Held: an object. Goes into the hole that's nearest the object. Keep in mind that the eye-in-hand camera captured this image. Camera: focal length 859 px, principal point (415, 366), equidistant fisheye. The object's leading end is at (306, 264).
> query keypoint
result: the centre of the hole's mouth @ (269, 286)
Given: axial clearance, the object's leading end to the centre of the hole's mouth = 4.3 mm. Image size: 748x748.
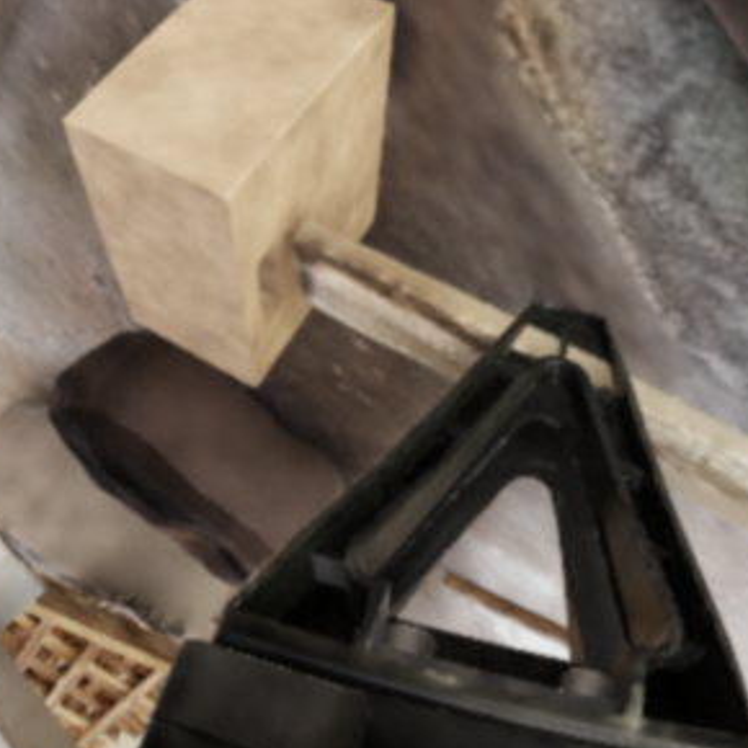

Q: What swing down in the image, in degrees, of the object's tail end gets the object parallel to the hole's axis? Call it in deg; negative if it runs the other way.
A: 0

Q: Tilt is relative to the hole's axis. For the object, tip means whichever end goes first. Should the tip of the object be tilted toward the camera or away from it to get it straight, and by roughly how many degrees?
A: Toward the camera, 7°

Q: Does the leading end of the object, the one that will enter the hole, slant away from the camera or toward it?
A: away

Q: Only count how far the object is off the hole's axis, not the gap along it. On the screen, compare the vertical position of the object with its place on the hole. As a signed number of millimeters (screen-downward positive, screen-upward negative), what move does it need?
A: +6.8 mm

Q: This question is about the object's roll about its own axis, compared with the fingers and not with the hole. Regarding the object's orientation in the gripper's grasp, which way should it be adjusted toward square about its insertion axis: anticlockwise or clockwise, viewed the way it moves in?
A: Clockwise

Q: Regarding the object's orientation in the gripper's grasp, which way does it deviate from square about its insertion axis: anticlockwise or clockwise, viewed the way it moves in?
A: Anticlockwise
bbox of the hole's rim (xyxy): [258, 242, 281, 324]
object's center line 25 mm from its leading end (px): (422, 321)
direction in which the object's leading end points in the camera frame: [-0.86, -0.44, 0.25]
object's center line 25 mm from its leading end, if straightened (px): (425, 324)
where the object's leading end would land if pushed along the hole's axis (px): (286, 254)
